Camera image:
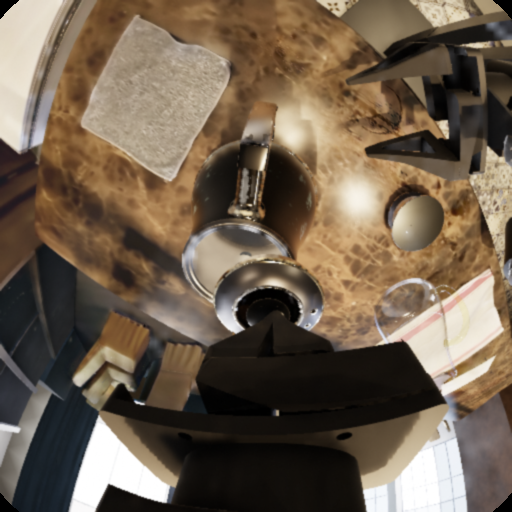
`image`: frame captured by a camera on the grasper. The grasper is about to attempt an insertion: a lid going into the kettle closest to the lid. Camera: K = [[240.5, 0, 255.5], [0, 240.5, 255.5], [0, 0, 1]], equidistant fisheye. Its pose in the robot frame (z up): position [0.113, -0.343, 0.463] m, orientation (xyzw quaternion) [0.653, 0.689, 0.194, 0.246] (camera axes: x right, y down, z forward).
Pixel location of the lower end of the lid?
(269, 293)
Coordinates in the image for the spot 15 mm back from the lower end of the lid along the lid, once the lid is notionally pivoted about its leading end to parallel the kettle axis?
(268, 308)
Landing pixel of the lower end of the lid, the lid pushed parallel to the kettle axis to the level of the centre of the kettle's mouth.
(269, 282)
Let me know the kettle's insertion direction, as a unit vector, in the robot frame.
[0.00, 0.00, -1.00]
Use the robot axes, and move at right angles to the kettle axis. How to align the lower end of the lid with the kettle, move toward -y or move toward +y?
-y
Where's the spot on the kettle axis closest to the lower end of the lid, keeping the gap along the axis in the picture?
(234, 285)
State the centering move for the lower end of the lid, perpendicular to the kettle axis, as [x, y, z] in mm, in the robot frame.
[-6.4, -25.7, 0.0]
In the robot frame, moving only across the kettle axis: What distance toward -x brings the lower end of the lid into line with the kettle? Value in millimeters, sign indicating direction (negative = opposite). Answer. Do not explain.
6.4
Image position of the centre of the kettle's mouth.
(237, 273)
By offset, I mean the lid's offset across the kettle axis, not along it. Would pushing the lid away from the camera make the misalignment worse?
Yes
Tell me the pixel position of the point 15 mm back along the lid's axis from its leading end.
(268, 307)
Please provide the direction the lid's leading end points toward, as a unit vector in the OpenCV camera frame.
[0.07, -0.50, 0.86]
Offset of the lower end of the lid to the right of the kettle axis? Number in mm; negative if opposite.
26.1
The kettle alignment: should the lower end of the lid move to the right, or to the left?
left
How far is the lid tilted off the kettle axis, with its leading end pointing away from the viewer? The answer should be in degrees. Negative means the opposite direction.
6
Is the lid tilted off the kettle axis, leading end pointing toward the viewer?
no
